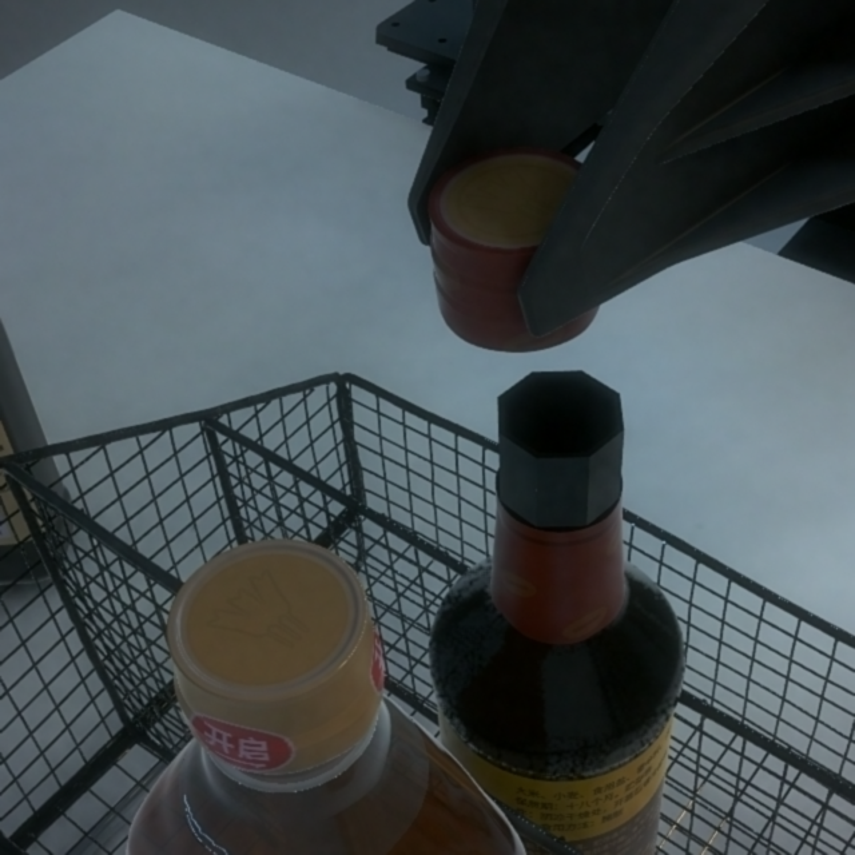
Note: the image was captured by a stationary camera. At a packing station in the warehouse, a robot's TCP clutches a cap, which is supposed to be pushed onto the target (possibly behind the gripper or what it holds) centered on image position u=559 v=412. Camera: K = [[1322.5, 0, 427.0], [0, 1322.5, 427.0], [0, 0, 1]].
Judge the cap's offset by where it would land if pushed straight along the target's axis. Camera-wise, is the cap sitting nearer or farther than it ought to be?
farther
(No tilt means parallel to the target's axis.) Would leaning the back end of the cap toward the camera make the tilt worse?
Yes
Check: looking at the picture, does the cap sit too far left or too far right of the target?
Too far left
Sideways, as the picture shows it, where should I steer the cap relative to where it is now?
Further right
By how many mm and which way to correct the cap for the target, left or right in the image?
7.7 mm right
